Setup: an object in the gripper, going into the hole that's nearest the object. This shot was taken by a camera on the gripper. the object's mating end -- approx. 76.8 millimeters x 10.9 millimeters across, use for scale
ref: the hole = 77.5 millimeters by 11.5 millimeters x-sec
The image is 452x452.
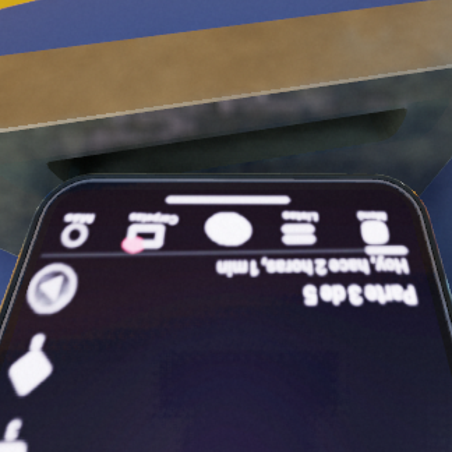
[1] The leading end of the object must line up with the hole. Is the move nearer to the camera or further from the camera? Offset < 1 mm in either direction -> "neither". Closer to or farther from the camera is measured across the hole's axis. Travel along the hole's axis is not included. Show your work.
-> Leading end at (237,181), hole at (235,149)
Gap along the axis ≈ 7.0 mm
Pushed straight in, it lands at (233,155)
Its miss has a component of 5.4 px further from the camera
Scale that way ≈ 2.53 px/mm
Offset = 5.4 / 2.53 = 2.1 mm
So: Nearer

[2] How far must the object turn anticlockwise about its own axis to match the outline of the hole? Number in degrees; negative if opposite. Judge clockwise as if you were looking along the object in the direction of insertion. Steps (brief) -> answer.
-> Across its leading end, its midline runs from (83,181) to (388,182)
Matched to the hole, that would run from (86,184) to (391,178)
So it's rolled about 3° clockwise
So: 3

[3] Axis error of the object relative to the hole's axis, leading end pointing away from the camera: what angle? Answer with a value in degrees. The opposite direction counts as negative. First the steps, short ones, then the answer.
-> If it were straight, the object would be seen about 60° from end-on
It's seen about 61° from end-on
Its rear end leans 61 - 60 = 1° further from the camera, so its leading end points nearer to the camera
So: -1

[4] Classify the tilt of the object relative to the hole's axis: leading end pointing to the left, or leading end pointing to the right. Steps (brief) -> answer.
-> Leading end at (237,181)
30 mm back along its center line: (232,332)
If it were straight, that would be at (260,329)
The difference has a component of 28.0 px to the left
At about 5.8 px/mm, that's 28.0 / 5.8 = 4.8 mm
Its rear end leans asin(4.8 / 30) = 9° that way, so its leading end points to the right
So: Right
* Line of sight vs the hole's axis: 55 degrees
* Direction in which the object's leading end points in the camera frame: [-0.01, -0.87, 0.50]
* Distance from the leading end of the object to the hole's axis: 2.2 mm
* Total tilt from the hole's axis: 9 degrees
